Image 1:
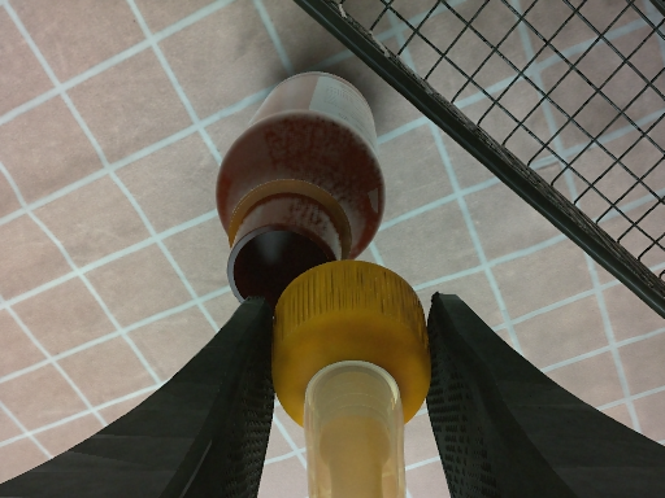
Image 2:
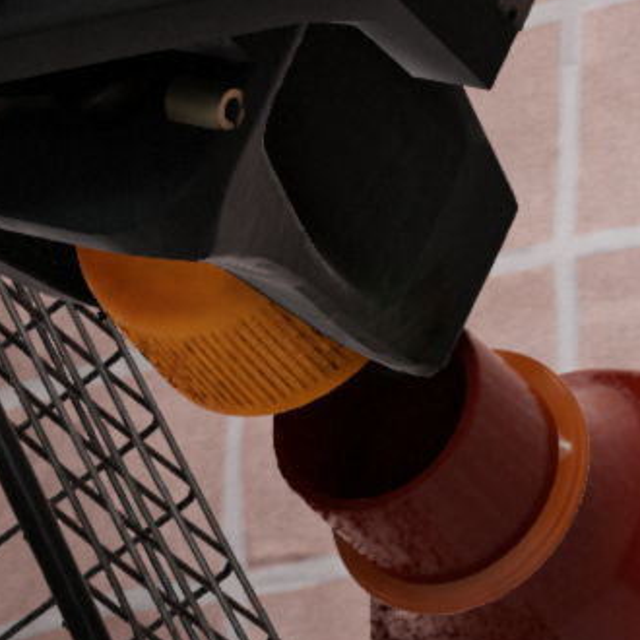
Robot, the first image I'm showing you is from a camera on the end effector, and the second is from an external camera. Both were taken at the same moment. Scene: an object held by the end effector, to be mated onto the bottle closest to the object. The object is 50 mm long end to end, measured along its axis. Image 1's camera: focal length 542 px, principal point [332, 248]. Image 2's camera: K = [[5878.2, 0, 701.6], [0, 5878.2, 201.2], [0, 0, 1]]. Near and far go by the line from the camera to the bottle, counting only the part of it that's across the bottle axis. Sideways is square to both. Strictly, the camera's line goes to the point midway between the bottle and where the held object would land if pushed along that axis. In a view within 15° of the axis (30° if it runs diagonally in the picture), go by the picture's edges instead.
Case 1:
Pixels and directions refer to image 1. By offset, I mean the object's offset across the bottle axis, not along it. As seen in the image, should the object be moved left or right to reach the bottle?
Left

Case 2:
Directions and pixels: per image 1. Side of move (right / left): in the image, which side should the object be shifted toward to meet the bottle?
Left

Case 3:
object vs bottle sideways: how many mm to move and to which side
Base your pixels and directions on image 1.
15.1 mm, left

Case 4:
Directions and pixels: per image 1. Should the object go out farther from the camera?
No

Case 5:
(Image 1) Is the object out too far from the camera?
Yes
